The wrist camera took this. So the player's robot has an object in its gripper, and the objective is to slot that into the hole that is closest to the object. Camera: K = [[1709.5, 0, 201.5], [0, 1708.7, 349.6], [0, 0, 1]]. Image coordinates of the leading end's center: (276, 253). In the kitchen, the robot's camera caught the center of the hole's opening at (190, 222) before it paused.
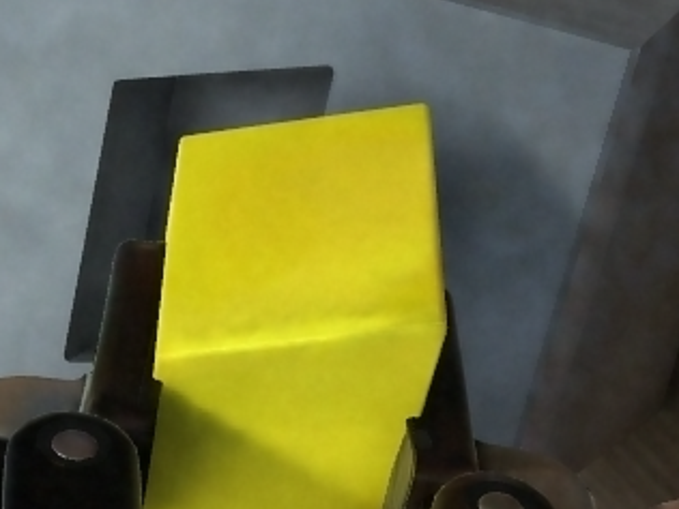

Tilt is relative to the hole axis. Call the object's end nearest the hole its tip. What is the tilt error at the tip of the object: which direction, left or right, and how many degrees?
Left, 16°
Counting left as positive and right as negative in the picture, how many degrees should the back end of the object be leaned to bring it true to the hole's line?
16°
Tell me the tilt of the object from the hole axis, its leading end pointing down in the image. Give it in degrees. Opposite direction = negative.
-24
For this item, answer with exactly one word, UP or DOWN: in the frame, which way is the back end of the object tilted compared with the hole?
DOWN
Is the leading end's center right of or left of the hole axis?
right
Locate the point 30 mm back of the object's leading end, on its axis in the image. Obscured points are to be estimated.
(266, 429)
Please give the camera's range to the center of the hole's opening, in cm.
22.4 cm
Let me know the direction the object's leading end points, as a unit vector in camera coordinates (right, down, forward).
[0.07, -0.67, 0.74]
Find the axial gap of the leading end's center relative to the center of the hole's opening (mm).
14.8 mm
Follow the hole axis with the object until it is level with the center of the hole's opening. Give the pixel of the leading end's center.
(315, 225)
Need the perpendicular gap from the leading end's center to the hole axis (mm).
17.0 mm
